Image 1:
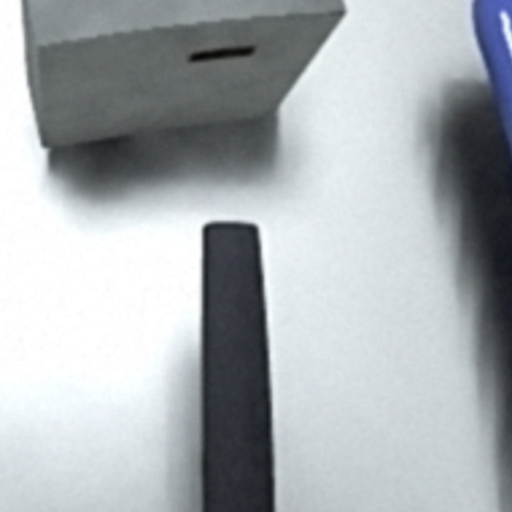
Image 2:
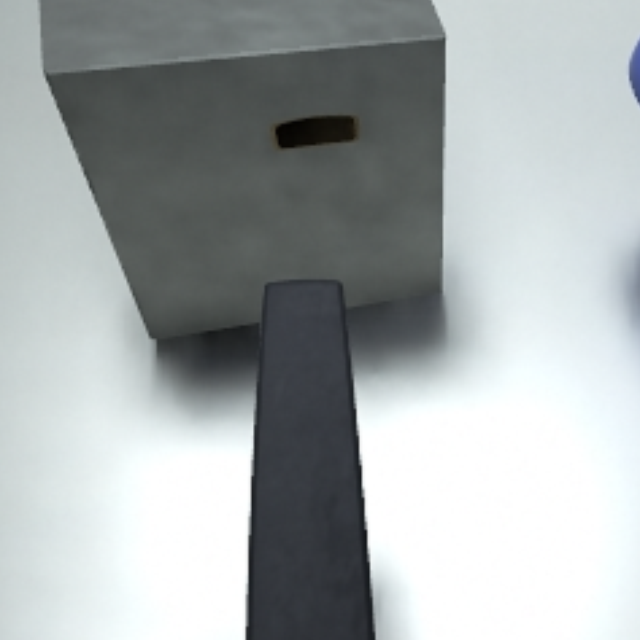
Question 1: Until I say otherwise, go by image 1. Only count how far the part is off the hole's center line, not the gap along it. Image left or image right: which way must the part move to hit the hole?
Image right

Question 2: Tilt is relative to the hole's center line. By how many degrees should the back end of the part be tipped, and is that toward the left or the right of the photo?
10°, toward the right.

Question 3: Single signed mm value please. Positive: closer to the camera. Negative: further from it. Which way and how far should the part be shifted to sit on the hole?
-5.2

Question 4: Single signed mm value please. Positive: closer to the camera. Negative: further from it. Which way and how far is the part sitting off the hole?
5.2

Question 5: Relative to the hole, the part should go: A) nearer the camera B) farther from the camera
B
